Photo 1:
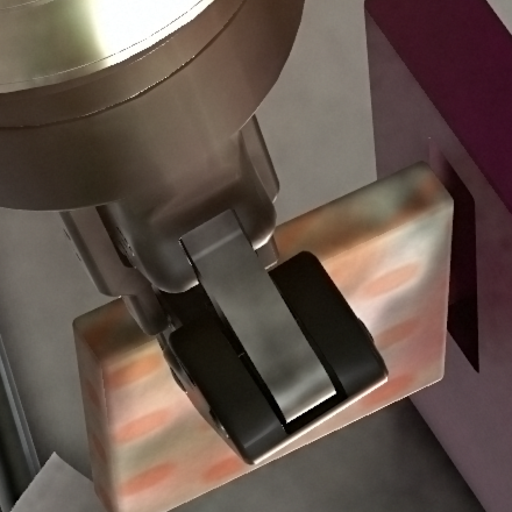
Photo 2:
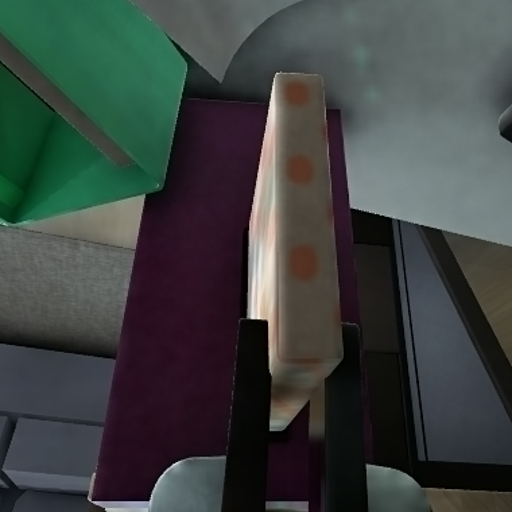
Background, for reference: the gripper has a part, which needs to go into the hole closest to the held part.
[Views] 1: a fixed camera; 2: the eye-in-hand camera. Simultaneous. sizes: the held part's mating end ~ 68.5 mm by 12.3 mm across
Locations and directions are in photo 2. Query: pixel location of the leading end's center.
(265, 316)
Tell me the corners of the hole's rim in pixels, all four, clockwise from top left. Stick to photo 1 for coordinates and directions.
(428, 133), (474, 198), (479, 376), (437, 315)
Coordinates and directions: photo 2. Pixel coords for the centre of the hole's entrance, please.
(265, 321)
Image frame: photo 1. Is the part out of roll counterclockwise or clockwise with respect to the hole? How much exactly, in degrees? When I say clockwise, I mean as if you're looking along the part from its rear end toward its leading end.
counterclockwise, 1°
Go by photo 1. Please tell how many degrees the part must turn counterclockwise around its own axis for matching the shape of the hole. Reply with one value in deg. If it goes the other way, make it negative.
-1
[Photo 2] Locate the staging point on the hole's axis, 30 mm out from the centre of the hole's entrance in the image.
(273, 282)
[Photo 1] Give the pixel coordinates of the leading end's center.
(435, 271)
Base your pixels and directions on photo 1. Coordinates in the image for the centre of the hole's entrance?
(455, 260)
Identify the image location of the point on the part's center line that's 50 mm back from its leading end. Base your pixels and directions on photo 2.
(279, 250)
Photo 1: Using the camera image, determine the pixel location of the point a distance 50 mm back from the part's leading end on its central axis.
(216, 381)
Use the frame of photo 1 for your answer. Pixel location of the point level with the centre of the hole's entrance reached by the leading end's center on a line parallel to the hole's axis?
(455, 261)
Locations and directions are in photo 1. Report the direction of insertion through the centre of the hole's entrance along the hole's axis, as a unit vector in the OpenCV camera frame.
[0.84, -0.46, 0.29]
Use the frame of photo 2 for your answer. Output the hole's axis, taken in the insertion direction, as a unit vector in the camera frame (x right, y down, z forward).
[-0.10, 0.58, 0.81]
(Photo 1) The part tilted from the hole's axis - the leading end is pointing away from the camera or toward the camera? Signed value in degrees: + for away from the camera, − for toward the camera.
4
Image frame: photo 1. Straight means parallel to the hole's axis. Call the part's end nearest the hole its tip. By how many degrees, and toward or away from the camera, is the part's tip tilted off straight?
4 degrees, away from the camera.
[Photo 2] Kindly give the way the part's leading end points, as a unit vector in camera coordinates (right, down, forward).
[-0.10, 0.53, 0.84]
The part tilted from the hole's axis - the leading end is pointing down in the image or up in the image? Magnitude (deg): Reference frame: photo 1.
down, 1°
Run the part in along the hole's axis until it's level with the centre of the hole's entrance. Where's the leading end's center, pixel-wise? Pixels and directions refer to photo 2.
(264, 321)
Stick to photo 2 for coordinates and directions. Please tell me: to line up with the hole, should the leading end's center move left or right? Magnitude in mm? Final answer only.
0 mm
